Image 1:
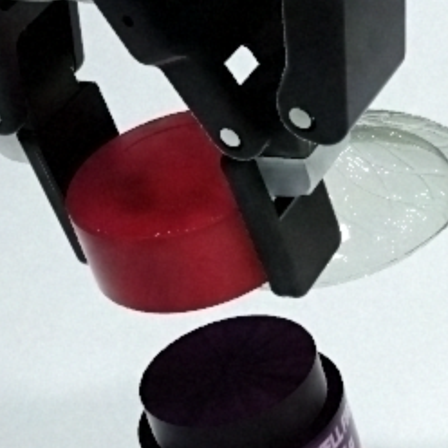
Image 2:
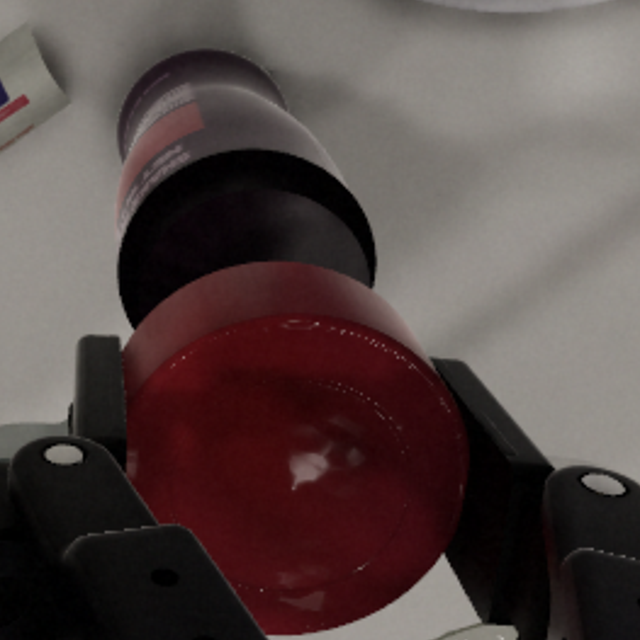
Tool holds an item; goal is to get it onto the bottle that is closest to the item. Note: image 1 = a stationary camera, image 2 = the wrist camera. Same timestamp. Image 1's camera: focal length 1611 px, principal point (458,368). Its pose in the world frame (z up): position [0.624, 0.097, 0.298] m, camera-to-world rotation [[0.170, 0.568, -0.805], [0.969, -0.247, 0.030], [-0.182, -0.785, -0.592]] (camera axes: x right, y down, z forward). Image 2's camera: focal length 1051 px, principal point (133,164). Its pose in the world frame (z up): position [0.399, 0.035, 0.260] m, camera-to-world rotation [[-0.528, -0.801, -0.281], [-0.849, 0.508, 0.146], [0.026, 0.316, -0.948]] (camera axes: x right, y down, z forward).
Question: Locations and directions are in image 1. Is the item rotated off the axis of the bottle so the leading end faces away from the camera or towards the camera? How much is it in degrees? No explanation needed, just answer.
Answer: 2.9° away
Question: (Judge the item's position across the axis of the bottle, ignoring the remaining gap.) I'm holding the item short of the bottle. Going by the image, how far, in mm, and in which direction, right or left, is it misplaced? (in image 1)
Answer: 3.9 mm, right
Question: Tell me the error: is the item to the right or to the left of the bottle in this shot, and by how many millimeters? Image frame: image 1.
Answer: To the right, 3.9 millimeters
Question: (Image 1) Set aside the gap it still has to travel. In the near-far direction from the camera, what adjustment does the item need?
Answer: Move it nearer the camera.
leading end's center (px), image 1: (203,243)
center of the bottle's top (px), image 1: (227,368)
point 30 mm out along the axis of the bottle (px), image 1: (191,261)
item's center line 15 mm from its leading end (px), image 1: (183,187)
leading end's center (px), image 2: (269,412)
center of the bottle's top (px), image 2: (255,298)
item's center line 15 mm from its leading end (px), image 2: (284,465)
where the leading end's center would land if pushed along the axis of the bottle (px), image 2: (242,315)
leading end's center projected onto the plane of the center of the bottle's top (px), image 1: (242,360)
